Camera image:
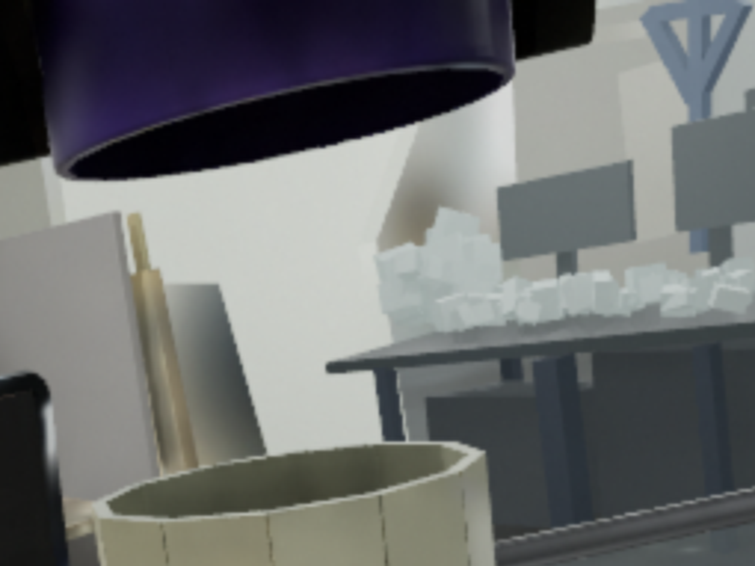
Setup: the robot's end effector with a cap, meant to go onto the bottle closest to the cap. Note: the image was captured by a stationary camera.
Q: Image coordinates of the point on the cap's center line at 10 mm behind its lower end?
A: [266, 11]

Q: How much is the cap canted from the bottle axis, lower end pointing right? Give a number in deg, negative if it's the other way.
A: 1

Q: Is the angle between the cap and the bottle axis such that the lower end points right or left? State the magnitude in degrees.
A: 1° right

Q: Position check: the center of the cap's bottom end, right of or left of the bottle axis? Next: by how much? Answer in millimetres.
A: 3.8 mm right

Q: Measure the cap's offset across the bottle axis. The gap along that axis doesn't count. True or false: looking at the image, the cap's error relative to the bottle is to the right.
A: True

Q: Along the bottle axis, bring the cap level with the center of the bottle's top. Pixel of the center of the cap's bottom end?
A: [321, 471]

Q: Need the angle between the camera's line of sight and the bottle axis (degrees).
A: 81

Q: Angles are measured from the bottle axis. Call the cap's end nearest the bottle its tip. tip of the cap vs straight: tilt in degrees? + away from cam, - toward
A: -5°

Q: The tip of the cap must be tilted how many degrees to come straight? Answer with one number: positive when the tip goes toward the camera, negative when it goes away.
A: -5°

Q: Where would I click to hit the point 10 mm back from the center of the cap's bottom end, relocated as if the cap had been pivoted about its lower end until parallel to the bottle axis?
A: [269, 8]

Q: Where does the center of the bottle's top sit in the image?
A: [281, 477]

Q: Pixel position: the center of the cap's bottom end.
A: [283, 130]

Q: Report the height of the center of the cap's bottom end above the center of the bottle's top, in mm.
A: 30.4
